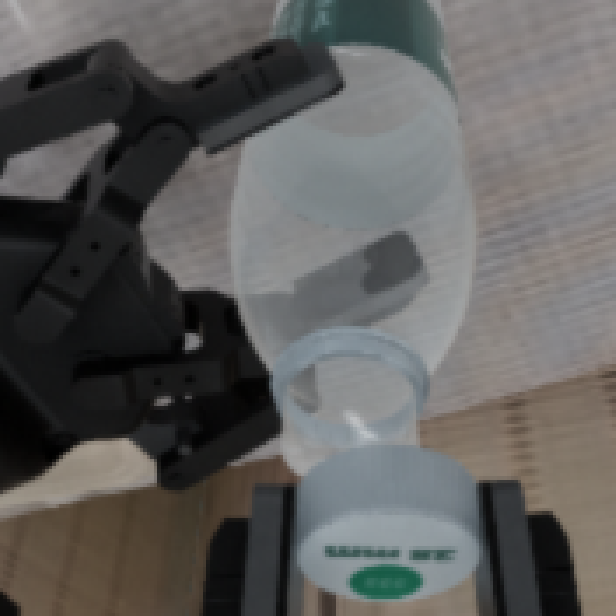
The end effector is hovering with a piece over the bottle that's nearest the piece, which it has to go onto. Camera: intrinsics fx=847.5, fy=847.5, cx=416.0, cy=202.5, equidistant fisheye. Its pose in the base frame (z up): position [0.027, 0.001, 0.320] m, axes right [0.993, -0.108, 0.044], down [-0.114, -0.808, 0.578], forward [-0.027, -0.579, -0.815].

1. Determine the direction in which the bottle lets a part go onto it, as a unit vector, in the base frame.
[0.00, 0.00, -1.00]
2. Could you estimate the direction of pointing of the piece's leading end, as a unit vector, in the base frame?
[-0.01, 0.01, -1.00]
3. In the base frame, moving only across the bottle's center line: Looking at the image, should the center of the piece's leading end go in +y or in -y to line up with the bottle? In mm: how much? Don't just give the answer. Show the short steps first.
Move right ≈ -6.6 mm, along [0.99, -0.15, 0.00]
Move away from the camera ≈ 6.5 mm, along [-0.15, -0.99, 0.00]
y: -6.6 × -0.15 + 6.5 × -0.99 = -5.4 mm
Answer: -y, 5.4 mm
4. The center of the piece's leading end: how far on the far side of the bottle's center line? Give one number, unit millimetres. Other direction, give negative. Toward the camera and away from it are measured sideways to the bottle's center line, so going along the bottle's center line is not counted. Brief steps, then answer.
Leading end at (387, 497), bottle at (349, 450)
Gap along the axis ≈ 15.4 mm
Pushed straight on, it lands at (385, 428)
Its miss has a component of 21.6 px toward the camera
Scale that way ≈ 3.33 px/mm
Offset = 21.6 / 3.33 = 6.5 mm
Answer: -6.5
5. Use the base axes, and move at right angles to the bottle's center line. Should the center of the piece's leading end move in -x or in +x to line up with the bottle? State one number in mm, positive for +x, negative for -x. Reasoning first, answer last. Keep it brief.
Move right ≈ -6.6 mm, along [0.99, -0.15, 0.00]
Move away from the camera ≈ 6.5 mm, along [-0.15, -0.99, 0.00]
x: -6.6 × 0.99 + 6.5 × -0.15 = -7.5 mm
Answer: -7.5
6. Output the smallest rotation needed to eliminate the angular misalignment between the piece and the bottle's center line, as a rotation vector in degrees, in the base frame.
[0, 0, 0]
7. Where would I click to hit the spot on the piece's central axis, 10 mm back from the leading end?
(389, 546)
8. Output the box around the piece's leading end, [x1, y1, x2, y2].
[296, 442, 477, 543]
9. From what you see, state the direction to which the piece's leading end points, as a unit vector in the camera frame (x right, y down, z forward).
[-0.05, -0.58, 0.81]
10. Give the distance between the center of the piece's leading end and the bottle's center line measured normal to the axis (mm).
9.3 mm
